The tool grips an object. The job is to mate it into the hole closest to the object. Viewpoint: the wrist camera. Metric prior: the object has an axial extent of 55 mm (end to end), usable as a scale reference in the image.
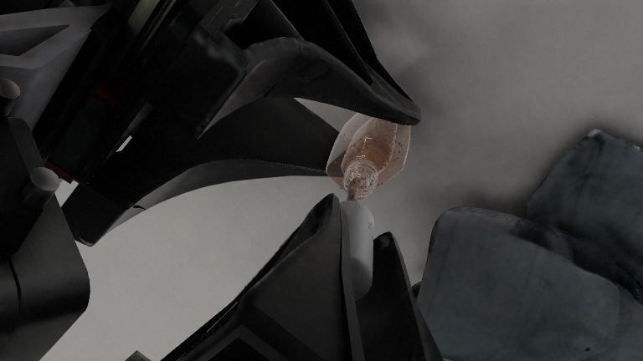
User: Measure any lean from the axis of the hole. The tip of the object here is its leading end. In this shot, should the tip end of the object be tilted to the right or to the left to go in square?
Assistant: It should be tilted to the right.
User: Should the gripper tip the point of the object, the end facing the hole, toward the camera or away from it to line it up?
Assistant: Toward the camera
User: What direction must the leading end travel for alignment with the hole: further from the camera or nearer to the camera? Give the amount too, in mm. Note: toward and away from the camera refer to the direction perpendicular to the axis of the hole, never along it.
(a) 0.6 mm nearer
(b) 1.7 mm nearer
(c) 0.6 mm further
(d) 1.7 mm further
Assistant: d
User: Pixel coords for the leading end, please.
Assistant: (354, 184)
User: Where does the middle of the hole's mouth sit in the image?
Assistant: (358, 185)
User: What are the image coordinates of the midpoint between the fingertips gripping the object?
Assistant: (310, 260)
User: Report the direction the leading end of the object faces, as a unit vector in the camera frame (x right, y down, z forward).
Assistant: [0.10, -0.44, 0.89]
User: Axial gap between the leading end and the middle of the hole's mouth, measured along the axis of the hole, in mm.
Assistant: 2.8 mm
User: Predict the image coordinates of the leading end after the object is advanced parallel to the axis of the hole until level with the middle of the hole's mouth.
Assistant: (355, 180)
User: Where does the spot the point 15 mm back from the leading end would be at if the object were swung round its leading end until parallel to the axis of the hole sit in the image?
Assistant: (346, 210)
